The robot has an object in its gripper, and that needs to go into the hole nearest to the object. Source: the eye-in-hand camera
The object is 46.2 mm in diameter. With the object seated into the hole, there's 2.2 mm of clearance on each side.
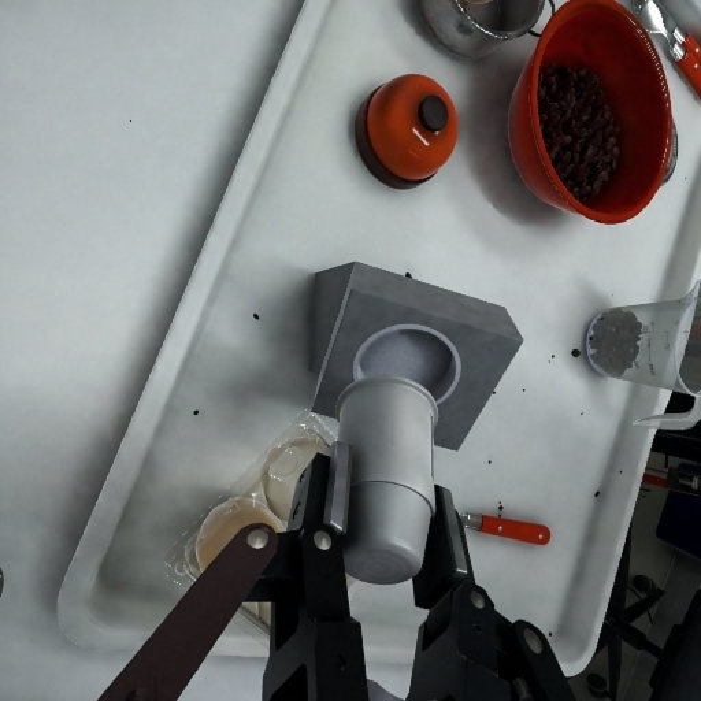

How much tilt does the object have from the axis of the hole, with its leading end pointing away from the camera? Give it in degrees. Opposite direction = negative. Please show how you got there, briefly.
If it were straight, the object would be seen about 39° from end-on
It's seen about 45° from end-on
Its back end leans 45 - 39 = 6° farther from the camera, so its leading end points closer to the camera
Final answer: -6
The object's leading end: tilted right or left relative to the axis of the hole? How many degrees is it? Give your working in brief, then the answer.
Leading end at [386, 412]
50 mm back along its center line: [381, 510]
If it were straight, that would be at [388, 501]
The difference has a component of 7.9 px left
At about 2.79 px/mm, that's 7.9 / 2.79 = 2.8 mm
Its back end leans asin(2.8 / 50) = 3° that way, so its leading end points right
Final answer: right, 3°
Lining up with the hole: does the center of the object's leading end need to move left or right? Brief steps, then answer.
Leading end at [386, 412], hole at [406, 371]
Gap along the axis ≈ 32.7 mm
Pushed straight in, it lands at [385, 372]
Its miss has a component of 20.7 px left
Scale that way ≈ 1.93 px/mm
Offset = 20.7 / 1.93 = 10.7 mm
Final answer: right
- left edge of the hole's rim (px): [357, 374]
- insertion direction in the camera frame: [0.06, -0.52, 0.85]
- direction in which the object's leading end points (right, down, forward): [0.11, -0.59, 0.80]
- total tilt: 6°
